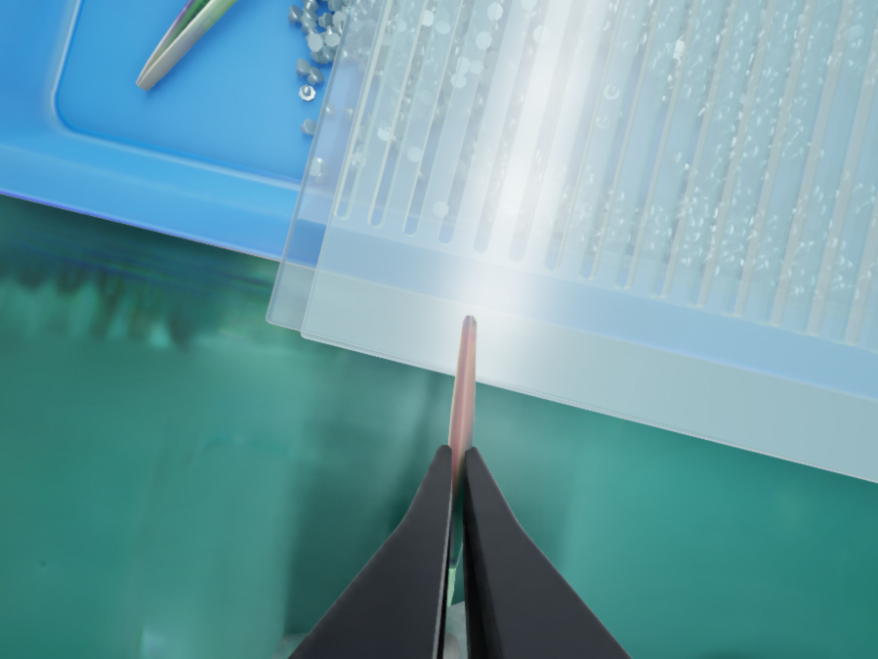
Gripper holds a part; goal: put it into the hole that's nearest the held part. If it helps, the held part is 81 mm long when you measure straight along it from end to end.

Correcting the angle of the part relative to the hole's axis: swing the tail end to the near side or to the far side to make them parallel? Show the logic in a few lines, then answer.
If it were straight, the part would be seen about 34° from end-on
It's seen about 42° from end-on
Its tail end leans 42 - 34 = 8° to the far side, so its leading end points to the near side
Answer: Near side
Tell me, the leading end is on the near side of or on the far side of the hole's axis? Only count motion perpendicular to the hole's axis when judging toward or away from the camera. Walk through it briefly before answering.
Leading end at x=448, y=605, hole at x=446, y=648
Gap along the axis ≈ 11.6 mm
Pushed straight in, it lands at x=446, y=635
Its miss has a component of 13.1 px to the far side
Scale that way ≈ 4.14 px/mm
Offset = 13.1 / 4.14 = 3.2 mm
Answer: Far side
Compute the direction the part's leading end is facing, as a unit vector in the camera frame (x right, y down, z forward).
[-0.06, 0.99, 0.16]
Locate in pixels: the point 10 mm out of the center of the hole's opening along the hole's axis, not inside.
x=448, y=622
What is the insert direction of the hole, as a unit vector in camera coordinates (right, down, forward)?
[-0.05, 0.96, 0.29]
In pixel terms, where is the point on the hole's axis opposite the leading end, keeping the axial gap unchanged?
x=448, y=618
